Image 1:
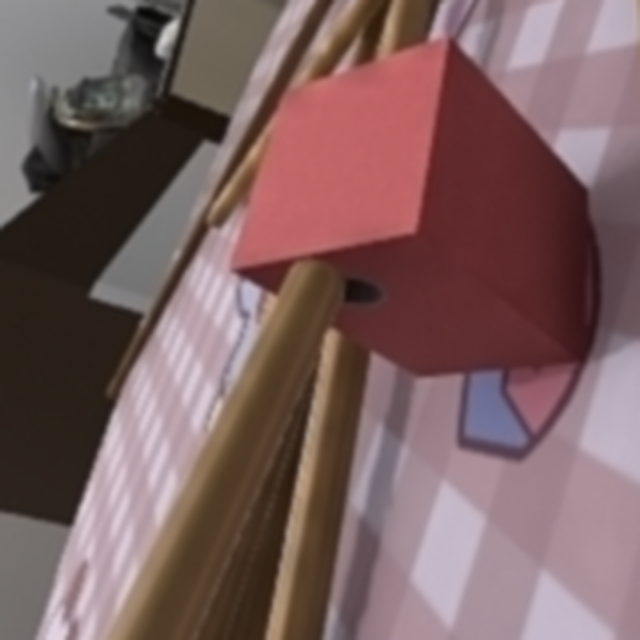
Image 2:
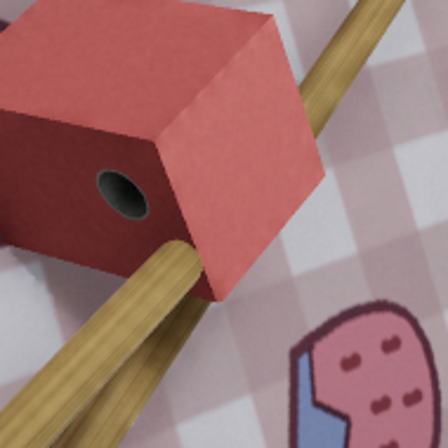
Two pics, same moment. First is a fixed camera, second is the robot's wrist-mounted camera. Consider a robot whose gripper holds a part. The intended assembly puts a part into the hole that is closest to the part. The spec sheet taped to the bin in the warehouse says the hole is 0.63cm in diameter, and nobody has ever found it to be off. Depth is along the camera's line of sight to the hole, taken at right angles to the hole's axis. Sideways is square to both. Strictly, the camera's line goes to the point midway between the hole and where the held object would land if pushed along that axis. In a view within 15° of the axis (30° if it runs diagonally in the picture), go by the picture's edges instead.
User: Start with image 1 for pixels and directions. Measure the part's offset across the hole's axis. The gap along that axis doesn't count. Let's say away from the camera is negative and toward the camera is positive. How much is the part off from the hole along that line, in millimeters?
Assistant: +9.5 mm

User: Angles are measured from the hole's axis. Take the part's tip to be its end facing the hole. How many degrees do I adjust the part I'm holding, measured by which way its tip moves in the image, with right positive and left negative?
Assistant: -11°

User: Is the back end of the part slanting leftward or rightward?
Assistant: It slants leftward.

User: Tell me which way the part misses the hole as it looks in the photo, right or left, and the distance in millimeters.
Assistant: Left, 3.1 millimeters

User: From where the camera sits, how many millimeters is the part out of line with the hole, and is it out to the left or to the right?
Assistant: 3.1 mm, to the left

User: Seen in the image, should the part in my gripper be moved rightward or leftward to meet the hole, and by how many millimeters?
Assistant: Rightward, 3.1 mm
